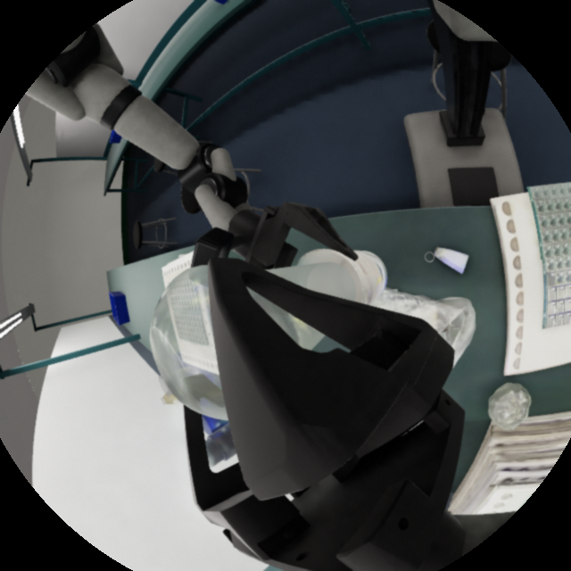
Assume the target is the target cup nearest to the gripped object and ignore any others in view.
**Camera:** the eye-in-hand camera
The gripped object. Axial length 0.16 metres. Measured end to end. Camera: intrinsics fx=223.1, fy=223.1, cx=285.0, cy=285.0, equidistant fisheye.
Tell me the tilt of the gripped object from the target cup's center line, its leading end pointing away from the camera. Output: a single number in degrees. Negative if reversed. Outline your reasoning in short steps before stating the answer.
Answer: If it were straight, the gripped object would be seen about 29° from end-on
It's seen about 29° from end-on
Its tail end leans 29 - 29 = 0°
So: 0

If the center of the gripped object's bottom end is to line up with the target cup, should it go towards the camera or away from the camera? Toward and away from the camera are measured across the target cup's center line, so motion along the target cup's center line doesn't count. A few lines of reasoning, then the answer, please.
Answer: Leading end at [330, 289], target cup at [323, 292]
Gap along the axis ≈ 7.3 mm
Pushed straight in, it lands at [333, 287]
Its miss has a component of 11.0 px towards the camera
Scale that way ≈ 0.88 px/mm
Offset = 11.0 / 0.88 = 12.5 mm
So: away

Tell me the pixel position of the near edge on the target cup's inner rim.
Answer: [359, 277]

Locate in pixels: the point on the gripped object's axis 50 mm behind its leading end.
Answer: [302, 303]

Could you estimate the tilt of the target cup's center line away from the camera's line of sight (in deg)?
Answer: 31°

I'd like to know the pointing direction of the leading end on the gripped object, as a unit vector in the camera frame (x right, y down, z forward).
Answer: [0.59, -0.21, 0.78]

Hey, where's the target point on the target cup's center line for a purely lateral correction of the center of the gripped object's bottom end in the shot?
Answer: [320, 293]

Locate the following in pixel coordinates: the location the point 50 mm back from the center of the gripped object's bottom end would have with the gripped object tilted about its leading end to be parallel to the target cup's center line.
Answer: [300, 300]
